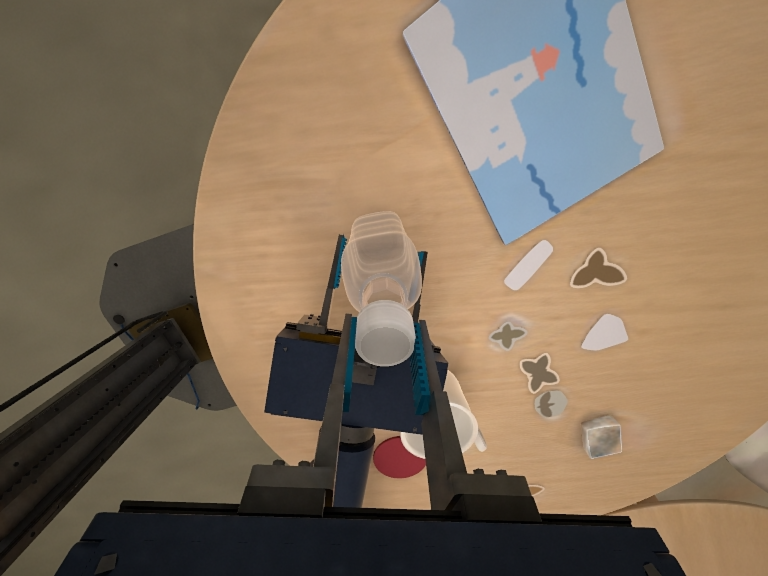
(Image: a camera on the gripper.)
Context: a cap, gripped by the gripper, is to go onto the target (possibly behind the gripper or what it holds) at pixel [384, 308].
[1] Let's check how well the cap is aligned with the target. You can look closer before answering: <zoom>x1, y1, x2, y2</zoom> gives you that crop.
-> <zoom>340, 260, 440, 360</zoom>
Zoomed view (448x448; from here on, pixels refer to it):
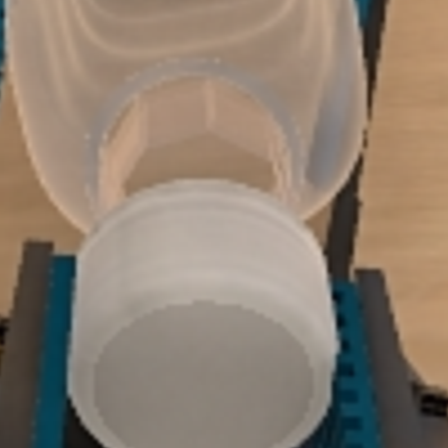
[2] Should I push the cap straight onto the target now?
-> No. Tilt the cap's rear end 11.4 deg to the near side, pivoting on its leading end. Shift the cap 3.4 mm to the near side. Then guide it straight on.
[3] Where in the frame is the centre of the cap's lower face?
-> (198, 272)
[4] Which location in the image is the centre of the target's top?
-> (200, 216)
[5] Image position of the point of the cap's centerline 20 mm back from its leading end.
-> (202, 377)
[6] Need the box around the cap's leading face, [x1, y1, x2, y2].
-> [77, 172, 319, 363]
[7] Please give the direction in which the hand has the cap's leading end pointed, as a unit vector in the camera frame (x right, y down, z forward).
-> [-0.02, -0.53, 0.85]
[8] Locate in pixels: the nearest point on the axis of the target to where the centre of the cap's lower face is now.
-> (202, 248)
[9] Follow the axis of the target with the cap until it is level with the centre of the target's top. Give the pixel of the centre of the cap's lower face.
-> (196, 239)
